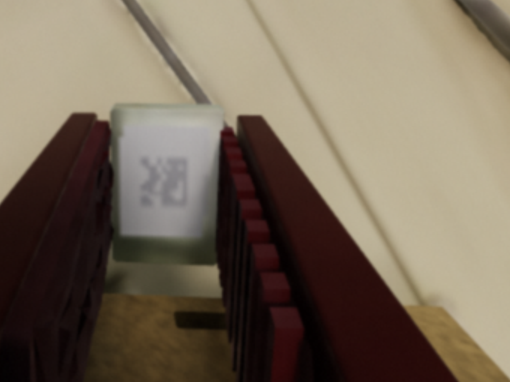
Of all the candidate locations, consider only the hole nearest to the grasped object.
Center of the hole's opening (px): (228, 321)
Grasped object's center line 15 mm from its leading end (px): (166, 173)
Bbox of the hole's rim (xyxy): [173, 310, 284, 331]
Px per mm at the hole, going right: 6.4
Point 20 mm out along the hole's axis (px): (253, 209)
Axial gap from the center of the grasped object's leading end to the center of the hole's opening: 7.7 mm
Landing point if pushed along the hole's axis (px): (157, 301)
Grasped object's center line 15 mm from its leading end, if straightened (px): (179, 175)
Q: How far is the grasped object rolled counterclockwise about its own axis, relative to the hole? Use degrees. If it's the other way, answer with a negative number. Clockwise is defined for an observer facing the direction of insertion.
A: -9
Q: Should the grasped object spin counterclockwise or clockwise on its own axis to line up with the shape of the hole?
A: Counterclockwise
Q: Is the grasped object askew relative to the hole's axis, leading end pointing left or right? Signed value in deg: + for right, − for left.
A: 8
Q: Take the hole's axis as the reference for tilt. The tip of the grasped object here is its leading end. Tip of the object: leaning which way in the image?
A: Right
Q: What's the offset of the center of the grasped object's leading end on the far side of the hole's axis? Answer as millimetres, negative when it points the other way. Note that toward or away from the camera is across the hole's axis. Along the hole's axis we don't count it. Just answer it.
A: 0.3
